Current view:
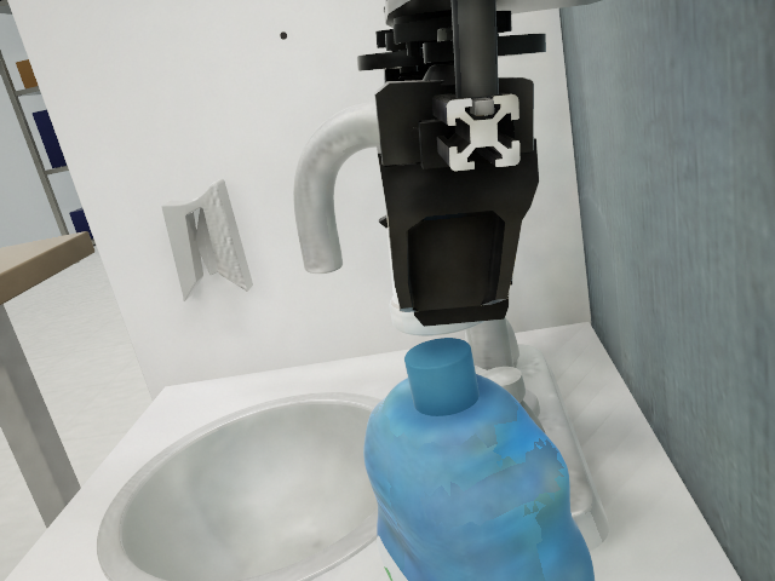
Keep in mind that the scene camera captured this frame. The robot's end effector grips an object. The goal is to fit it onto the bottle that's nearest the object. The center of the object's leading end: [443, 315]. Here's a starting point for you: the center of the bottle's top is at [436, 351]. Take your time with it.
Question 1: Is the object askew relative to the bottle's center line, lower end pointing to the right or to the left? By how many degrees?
Left, 1 deg
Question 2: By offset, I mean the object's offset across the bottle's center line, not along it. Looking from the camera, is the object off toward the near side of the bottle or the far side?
Far side
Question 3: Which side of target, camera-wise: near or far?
Far.
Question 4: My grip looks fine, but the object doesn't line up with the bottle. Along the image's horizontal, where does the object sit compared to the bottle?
To the right of it.
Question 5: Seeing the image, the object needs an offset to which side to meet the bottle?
The left
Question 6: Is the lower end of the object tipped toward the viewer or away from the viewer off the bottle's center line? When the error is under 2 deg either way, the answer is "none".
none
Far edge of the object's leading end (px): [440, 298]
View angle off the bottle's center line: 65 deg
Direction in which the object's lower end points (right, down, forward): [0.19, 0.93, 0.30]
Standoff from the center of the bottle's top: 3.9 mm
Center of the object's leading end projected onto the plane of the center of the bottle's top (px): [446, 330]
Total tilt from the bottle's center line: 1 deg
